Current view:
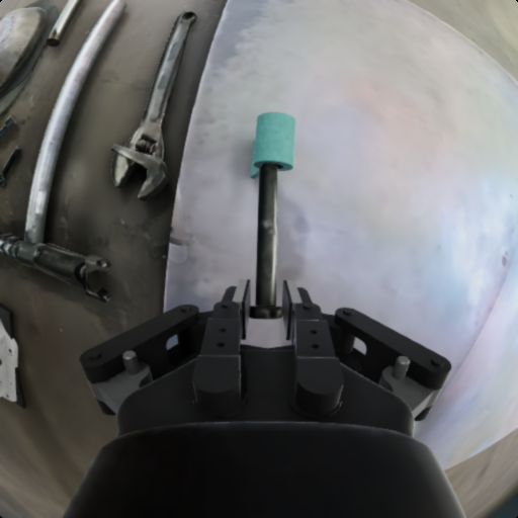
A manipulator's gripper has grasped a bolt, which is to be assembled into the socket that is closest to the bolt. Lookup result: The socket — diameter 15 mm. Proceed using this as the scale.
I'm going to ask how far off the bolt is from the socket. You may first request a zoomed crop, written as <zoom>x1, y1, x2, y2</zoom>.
<zoom>210, 130, 320, 240</zoom>
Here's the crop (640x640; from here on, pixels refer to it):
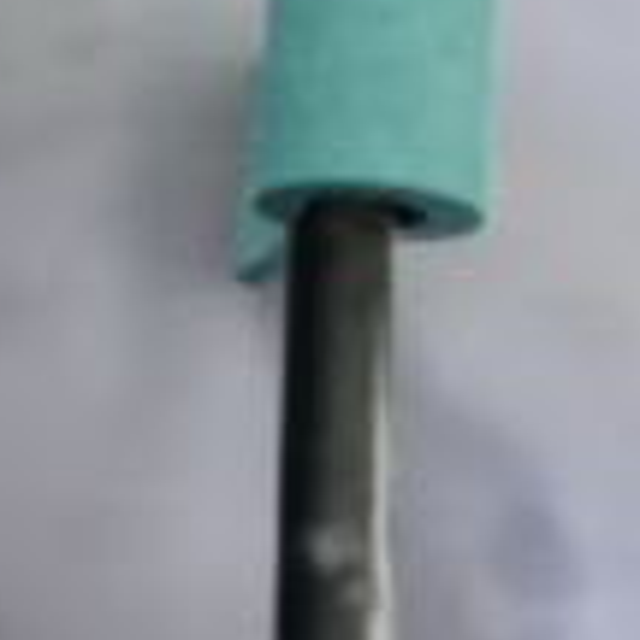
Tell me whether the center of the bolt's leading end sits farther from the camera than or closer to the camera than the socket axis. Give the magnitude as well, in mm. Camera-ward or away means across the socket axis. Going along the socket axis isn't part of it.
Can't tell exactly from this view: somewhere between 11.0 mm closer and 2.0 mm farther. I'd look again from closer, or from another side.
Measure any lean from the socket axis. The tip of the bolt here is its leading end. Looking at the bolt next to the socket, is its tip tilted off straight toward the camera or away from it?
Its tip is tilted off away from the camera.
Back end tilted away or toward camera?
toward
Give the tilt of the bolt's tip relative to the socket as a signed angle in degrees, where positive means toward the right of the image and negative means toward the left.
-3°
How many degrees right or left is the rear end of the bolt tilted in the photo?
3° right.
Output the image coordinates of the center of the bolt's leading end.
(339, 218)
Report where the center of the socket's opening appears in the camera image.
(368, 214)
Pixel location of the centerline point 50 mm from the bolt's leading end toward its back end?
(334, 600)
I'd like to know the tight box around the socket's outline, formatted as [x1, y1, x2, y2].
[309, 199, 427, 228]
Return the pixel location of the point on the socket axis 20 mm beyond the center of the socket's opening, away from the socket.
(357, 365)
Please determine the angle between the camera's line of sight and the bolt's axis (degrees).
60°
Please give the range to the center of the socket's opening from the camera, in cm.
19.1 cm
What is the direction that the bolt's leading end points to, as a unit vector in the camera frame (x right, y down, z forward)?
[0.02, -0.99, 0.16]
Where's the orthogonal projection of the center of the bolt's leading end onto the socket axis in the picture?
(367, 227)
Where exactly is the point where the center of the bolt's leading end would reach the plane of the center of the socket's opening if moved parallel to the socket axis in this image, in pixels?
(340, 205)
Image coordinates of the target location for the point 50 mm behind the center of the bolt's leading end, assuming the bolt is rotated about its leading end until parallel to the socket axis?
(309, 613)
